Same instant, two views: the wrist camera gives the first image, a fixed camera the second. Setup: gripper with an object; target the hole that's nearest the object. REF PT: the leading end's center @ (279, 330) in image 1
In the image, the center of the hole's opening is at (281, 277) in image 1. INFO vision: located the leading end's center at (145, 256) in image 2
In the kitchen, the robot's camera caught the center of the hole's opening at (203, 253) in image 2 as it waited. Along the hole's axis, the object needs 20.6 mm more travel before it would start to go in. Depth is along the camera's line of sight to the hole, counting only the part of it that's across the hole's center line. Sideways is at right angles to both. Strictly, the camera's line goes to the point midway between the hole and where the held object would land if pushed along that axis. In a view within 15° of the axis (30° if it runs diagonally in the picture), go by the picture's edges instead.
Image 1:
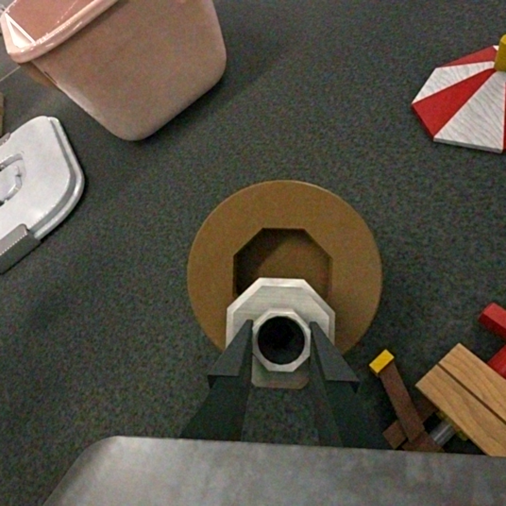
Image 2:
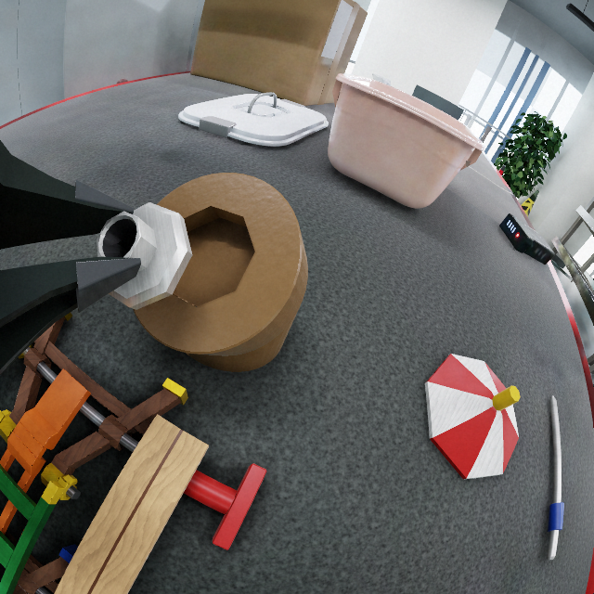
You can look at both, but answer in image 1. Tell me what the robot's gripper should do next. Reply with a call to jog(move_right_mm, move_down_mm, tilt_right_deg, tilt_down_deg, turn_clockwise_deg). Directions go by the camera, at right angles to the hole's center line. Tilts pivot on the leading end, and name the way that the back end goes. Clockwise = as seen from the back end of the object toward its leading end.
jog(0.8, -21.7, -3, 3, 0)
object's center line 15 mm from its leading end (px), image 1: (280, 337)
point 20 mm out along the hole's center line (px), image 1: (281, 281)
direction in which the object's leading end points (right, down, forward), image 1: [0.05, 0.05, 1.00]
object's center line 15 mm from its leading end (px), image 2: (127, 244)
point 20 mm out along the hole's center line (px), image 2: (185, 237)
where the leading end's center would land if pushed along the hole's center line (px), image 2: (167, 269)
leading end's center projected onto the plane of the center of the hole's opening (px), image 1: (280, 320)
